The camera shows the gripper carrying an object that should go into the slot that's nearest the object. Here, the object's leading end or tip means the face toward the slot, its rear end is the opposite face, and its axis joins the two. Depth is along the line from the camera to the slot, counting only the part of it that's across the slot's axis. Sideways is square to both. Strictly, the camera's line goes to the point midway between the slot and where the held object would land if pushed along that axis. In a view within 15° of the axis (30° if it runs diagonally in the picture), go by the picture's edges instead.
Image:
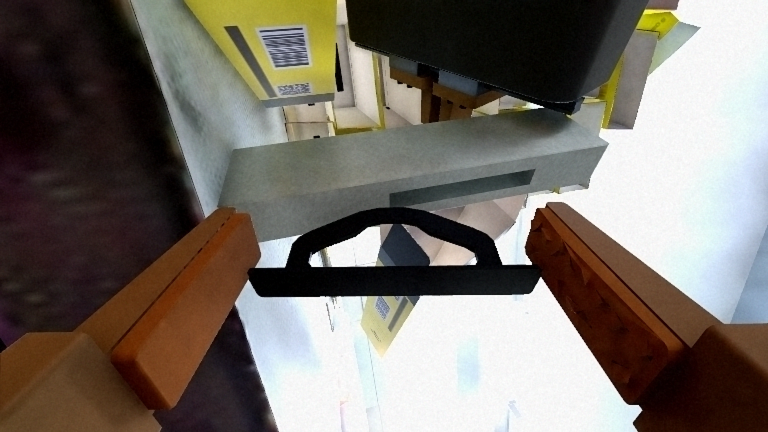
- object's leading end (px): (391, 209)
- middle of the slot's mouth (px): (463, 188)
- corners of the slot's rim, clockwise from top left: (389, 193), (535, 168), (529, 184), (389, 209)
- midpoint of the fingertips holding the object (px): (390, 232)
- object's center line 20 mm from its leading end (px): (393, 266)
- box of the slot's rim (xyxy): [389, 168, 535, 209]
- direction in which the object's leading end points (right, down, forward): [0.00, -0.68, 0.73]
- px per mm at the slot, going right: 2.8
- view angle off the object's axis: 42°
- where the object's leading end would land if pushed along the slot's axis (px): (378, 175)

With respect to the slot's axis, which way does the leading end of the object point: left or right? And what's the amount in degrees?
right, 12°

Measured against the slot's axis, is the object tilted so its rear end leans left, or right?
left

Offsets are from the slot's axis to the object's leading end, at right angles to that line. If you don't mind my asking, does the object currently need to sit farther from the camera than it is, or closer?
farther

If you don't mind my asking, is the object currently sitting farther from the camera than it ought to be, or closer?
closer

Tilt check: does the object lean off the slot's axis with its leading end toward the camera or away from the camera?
away

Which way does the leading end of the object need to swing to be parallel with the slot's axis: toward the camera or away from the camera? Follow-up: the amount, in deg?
toward, 7°

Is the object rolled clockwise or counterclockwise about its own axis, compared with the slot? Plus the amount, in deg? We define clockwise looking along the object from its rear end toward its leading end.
0°
